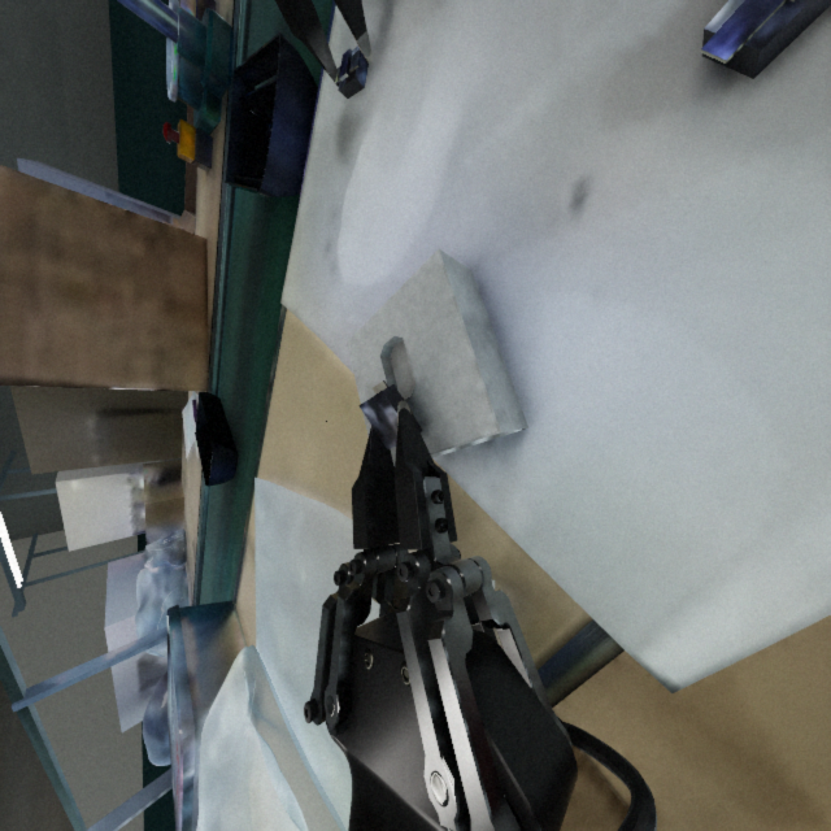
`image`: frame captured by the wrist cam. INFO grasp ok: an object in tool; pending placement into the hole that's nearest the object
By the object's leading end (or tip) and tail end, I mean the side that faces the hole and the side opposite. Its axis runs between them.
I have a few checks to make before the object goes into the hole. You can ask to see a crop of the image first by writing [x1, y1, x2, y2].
[250, 260, 510, 520]
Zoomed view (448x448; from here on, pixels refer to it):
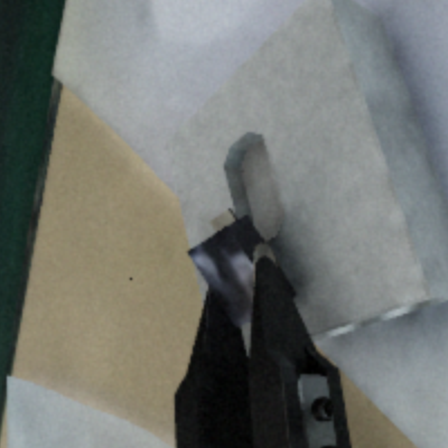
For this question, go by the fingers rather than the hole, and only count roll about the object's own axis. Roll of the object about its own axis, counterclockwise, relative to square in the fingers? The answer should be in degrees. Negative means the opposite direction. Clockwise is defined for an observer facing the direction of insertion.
1
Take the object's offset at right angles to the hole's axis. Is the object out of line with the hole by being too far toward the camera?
Yes
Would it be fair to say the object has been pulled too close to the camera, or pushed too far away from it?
pulled
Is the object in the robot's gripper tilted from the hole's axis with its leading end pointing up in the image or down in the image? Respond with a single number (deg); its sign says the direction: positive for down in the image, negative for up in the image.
-22
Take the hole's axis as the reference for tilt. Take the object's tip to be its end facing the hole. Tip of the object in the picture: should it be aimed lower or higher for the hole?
lower
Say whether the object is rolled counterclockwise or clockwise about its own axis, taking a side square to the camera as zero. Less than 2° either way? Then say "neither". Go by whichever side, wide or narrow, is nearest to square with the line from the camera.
Clockwise
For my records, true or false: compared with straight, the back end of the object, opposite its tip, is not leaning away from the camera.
True
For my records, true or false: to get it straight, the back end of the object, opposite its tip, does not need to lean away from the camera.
False
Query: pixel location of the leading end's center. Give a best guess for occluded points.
(257,261)
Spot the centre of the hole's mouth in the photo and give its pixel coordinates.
(252,189)
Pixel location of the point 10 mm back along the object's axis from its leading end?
(237,275)
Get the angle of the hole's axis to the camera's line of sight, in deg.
48°
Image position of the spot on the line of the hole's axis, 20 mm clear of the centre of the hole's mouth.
(199,182)
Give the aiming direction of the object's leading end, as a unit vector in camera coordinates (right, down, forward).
[0.50, -0.42, 0.76]
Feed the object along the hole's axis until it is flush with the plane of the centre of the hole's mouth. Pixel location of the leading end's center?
(272,260)
